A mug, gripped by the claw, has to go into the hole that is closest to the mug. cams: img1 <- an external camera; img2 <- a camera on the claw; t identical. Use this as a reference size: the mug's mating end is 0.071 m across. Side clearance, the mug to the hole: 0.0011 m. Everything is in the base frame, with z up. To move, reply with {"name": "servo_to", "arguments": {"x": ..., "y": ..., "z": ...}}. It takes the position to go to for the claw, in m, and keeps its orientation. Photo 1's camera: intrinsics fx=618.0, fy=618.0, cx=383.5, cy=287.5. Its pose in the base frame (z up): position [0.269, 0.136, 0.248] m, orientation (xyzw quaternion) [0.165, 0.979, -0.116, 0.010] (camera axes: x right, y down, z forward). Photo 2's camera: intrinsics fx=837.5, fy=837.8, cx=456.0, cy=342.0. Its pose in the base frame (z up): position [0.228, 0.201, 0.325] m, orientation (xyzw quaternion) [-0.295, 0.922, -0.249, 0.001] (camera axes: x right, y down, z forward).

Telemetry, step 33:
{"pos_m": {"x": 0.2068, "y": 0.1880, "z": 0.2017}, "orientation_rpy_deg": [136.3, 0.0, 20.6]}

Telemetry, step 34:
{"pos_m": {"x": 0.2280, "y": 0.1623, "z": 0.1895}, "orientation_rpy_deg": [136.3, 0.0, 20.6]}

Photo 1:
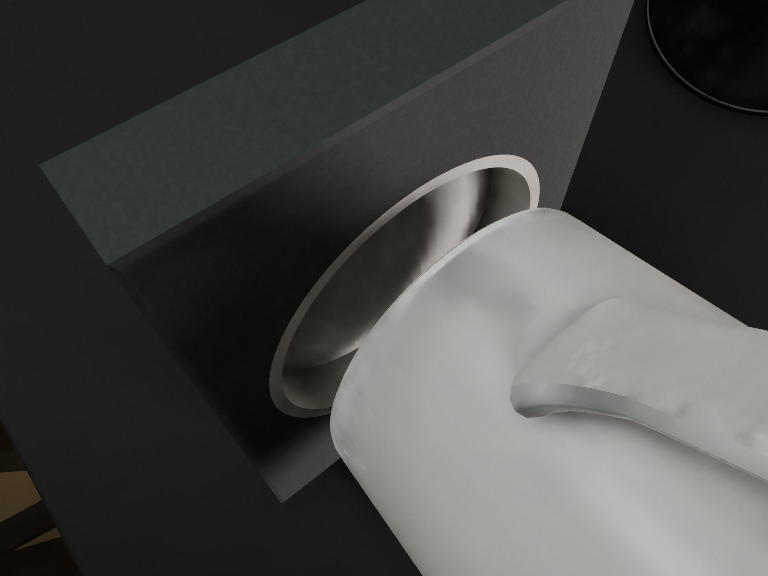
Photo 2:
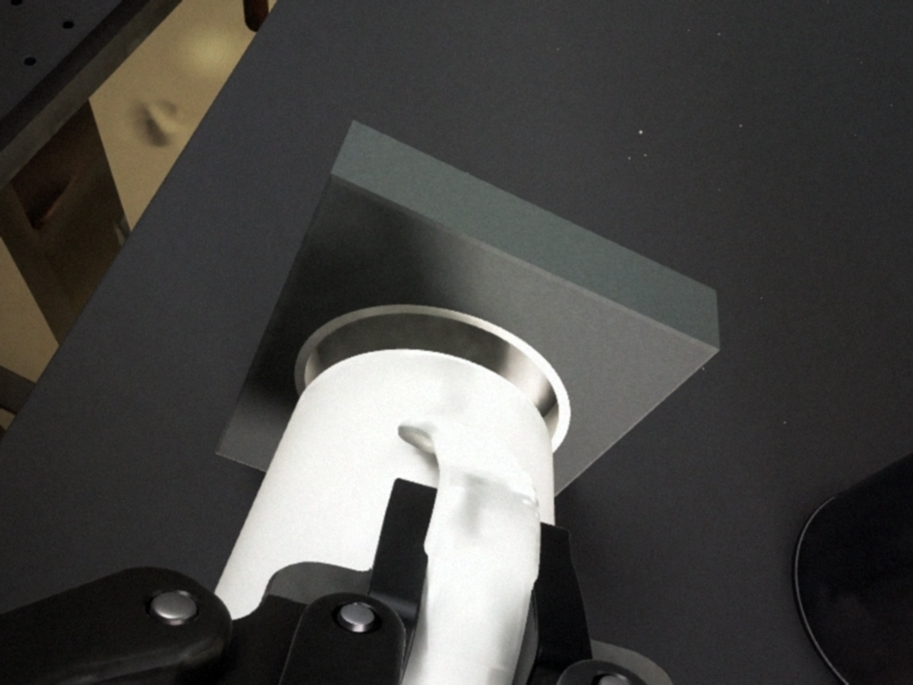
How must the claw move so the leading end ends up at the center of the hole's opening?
{"name": "servo_to", "arguments": {"x": 0.2331, "y": 0.1502, "z": 0.1830}}

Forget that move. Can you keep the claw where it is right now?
{"name": "servo_to", "arguments": {"x": 0.2280, "y": 0.1623, "z": 0.1895}}
